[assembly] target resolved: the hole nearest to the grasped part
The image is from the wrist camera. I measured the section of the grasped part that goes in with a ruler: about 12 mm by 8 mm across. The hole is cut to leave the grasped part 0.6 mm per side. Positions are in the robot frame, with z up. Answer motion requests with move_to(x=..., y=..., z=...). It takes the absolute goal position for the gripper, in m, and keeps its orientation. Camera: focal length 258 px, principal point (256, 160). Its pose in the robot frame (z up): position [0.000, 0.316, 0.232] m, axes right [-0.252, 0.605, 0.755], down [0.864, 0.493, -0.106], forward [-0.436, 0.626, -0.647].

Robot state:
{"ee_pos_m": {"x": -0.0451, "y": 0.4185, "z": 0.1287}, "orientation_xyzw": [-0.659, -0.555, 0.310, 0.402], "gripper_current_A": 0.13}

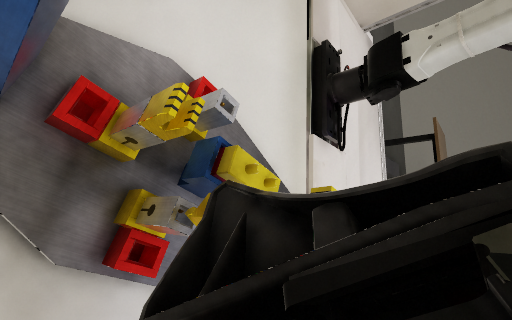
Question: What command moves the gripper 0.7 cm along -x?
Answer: move_to(x=-0.0521, y=0.4185, z=0.1287)
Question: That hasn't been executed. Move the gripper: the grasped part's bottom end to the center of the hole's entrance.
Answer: move_to(x=-0.0445, y=0.4162, z=0.1256)
